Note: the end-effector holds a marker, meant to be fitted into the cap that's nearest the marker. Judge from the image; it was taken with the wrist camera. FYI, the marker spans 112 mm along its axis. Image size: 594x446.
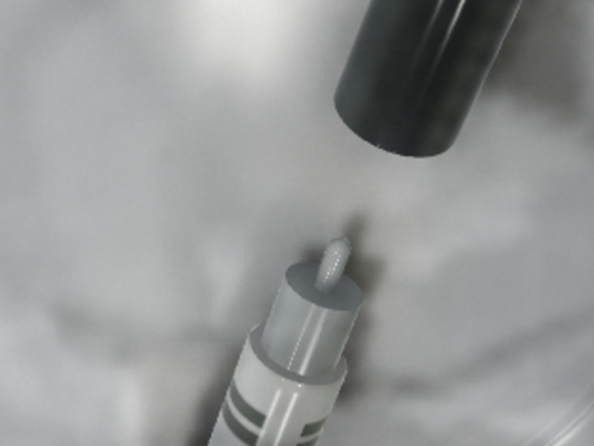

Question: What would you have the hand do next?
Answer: Tilt the marker's tail end 15 degrees away from the camera, pivoting on its leading end. Move the marker 0.0058 m towards the camera. Then guide it straight in.
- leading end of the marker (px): (343,238)
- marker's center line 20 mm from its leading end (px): (296,355)
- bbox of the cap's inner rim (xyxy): [336, 74, 455, 156]
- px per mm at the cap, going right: 8.7
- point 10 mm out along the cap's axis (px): (368,177)
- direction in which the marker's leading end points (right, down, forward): [0.31, -0.86, -0.41]
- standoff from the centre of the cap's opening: 0.0256 m
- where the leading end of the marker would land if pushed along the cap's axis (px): (407,89)
